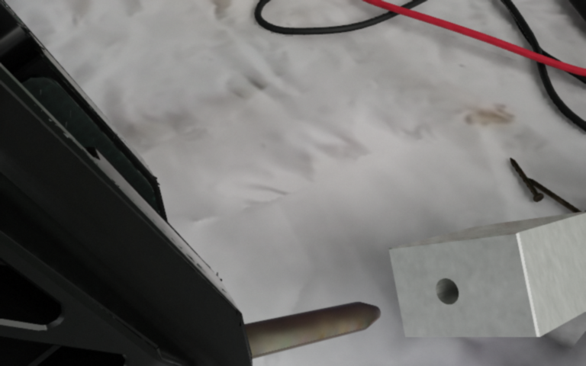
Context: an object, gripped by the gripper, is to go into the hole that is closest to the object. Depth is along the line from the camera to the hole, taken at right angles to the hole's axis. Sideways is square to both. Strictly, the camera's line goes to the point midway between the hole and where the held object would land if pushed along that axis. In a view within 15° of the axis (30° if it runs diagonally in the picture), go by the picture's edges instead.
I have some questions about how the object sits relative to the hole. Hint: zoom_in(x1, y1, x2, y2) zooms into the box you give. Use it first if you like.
zoom_in(250, 56, 560, 366)
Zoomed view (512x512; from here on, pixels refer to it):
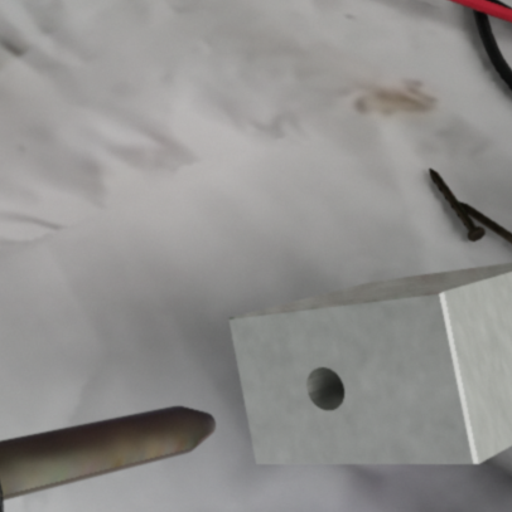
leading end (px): (206, 424)
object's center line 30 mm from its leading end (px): (44, 460)
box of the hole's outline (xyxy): [306, 367, 344, 410]
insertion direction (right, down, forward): [0.71, -0.08, 0.70]
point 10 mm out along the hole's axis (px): (287, 402)
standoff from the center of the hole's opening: 0.0327 m
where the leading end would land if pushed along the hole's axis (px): (341, 375)
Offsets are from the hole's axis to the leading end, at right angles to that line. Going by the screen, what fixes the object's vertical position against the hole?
Bring it lower
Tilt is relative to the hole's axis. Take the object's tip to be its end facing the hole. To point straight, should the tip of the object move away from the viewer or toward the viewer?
toward
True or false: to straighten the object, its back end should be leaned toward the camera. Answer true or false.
false
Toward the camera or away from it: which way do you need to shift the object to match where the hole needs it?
Away
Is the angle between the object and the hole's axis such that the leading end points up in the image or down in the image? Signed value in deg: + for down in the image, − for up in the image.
+4
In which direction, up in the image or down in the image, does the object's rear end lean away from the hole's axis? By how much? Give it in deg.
up, 4 degrees
